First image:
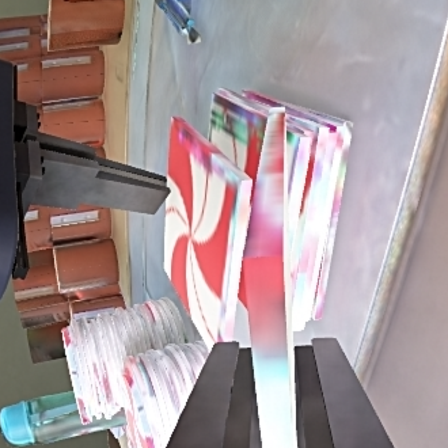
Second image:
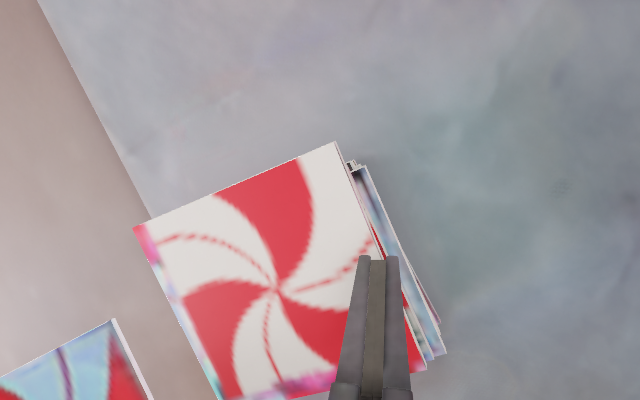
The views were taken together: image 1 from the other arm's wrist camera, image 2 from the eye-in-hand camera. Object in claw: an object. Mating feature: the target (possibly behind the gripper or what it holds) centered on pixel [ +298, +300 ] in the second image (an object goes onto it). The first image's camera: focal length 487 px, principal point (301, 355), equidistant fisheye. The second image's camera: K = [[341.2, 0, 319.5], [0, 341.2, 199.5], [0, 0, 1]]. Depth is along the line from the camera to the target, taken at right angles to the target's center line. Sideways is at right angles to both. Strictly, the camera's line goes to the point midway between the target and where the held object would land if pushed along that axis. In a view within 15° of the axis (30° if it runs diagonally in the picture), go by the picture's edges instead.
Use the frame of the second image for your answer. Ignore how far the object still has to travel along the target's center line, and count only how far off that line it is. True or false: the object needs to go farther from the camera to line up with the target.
True

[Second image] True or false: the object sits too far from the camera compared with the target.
False

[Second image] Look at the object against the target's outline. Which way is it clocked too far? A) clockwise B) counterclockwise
A

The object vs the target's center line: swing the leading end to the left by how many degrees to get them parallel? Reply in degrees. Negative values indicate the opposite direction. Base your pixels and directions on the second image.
-0.1

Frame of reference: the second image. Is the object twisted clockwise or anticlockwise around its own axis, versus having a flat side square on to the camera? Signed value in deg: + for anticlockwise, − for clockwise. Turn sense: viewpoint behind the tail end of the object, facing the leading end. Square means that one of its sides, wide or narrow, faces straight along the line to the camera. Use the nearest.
-33.9
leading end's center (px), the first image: (200, 234)
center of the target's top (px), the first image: (237, 205)
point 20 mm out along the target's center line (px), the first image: (200, 208)
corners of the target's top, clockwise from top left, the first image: (211, 92), (301, 136), (269, 339), (199, 248)
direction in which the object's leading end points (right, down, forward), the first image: [0.86, -0.20, 0.47]
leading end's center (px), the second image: (275, 290)
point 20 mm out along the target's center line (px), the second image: (286, 323)
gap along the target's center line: 18.4 mm
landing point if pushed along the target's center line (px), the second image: (287, 273)
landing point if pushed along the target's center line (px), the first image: (233, 230)
